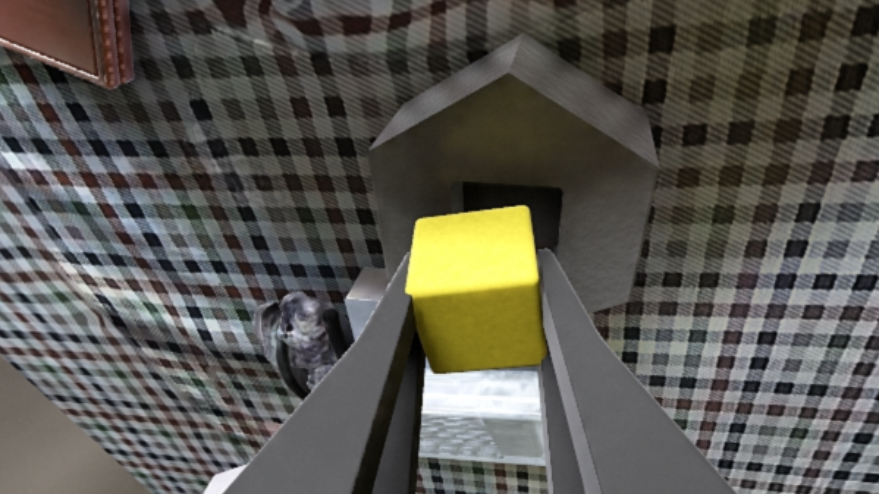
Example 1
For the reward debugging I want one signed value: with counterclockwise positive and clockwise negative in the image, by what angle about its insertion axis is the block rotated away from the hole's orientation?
8°

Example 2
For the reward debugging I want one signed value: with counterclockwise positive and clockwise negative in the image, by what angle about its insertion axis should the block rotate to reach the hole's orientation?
-8°

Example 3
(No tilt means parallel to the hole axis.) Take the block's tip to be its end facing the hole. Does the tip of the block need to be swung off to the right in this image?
Yes.

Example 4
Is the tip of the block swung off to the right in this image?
No.

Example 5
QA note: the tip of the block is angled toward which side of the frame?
Left

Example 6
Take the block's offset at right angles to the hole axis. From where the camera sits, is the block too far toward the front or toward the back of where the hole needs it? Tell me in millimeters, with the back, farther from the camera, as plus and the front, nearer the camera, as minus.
-4 mm

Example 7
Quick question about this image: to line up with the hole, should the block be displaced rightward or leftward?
It should be displaced rightward.

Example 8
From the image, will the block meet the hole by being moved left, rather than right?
No

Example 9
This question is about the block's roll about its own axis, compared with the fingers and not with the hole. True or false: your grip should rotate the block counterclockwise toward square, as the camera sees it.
False
